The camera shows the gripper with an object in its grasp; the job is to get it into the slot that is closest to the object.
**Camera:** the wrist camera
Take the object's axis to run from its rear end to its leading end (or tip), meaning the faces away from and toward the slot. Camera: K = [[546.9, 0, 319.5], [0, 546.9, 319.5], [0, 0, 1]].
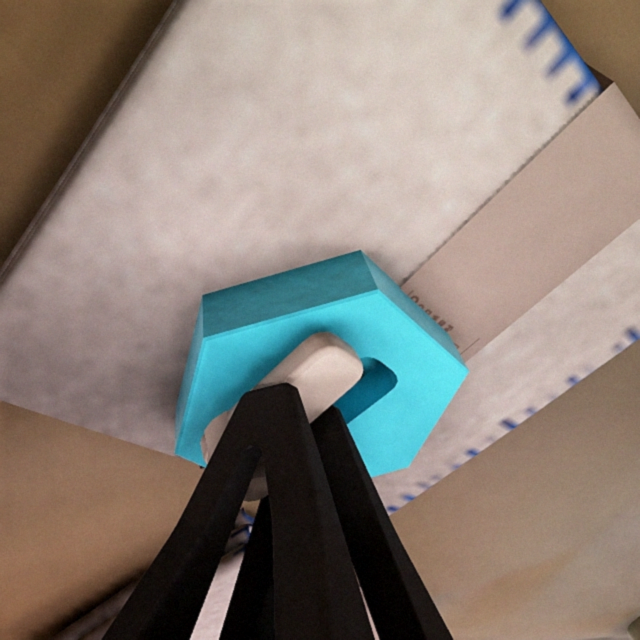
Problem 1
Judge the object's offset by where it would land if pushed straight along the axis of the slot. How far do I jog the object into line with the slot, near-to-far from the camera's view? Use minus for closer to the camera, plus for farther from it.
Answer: +17 mm

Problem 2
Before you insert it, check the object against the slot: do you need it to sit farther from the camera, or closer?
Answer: Farther

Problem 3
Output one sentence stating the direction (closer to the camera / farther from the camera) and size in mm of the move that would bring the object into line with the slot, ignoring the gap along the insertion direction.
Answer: Move it 17 mm farther from the camera.

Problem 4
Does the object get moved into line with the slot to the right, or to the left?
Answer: right

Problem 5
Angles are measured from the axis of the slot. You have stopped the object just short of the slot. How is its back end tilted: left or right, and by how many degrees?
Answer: Right, 8°

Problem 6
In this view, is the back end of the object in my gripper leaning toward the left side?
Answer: No
